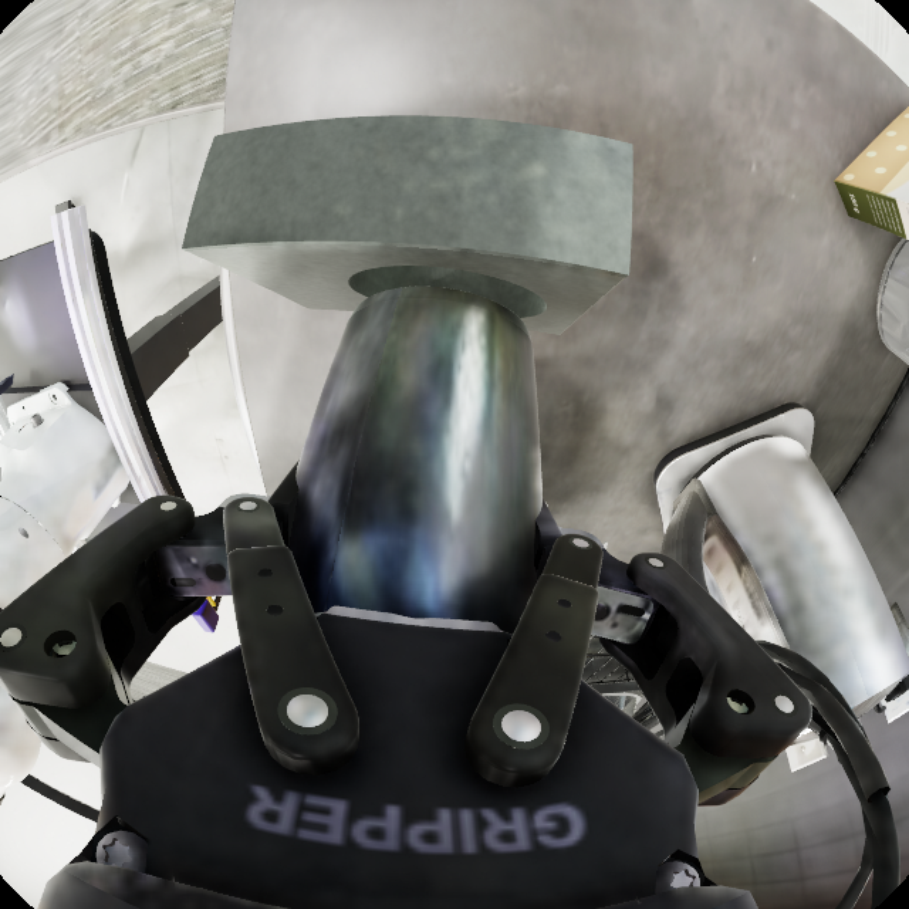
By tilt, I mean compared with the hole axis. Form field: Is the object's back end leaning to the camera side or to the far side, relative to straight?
The back end leans 17° to the camera side.

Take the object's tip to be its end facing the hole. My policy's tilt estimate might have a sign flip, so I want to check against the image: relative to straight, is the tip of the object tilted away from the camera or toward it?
The tip is tilted away from the camera.

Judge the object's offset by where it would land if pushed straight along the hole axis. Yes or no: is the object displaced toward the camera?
Yes

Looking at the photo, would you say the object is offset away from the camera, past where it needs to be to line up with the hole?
No
